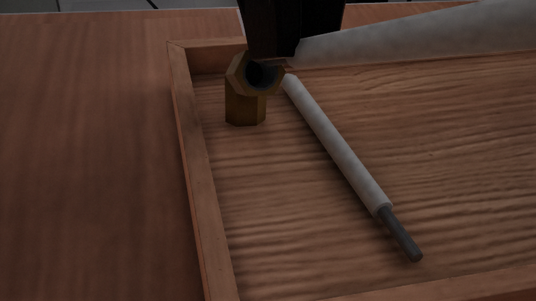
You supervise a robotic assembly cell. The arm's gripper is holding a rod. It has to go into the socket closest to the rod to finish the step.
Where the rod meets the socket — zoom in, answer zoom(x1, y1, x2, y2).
zoom(210, 0, 320, 110)
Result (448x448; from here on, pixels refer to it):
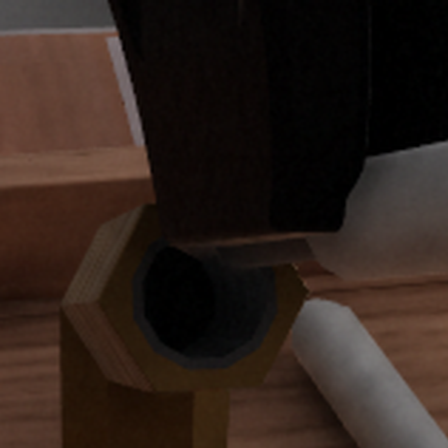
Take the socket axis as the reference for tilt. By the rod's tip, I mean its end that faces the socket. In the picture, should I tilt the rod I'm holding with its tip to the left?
No
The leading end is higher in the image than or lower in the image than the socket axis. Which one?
Higher
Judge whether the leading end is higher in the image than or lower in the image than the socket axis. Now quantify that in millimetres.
Higher, 4.5 mm
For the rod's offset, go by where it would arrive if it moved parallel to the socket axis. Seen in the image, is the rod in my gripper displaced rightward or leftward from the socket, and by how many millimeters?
Rightward, 2.5 mm
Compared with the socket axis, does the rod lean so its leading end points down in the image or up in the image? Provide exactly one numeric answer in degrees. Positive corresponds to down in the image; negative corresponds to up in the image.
1
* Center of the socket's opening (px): [204, 296]
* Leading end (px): [240, 238]
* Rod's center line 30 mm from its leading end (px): [406, 214]
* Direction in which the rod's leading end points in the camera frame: [-0.36, -0.11, 0.93]
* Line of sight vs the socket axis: 8°
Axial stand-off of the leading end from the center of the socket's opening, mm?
Hard to tell from nearly end-on: probably 0 to 16 mm. A side view would settle it.
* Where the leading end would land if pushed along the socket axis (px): [235, 239]
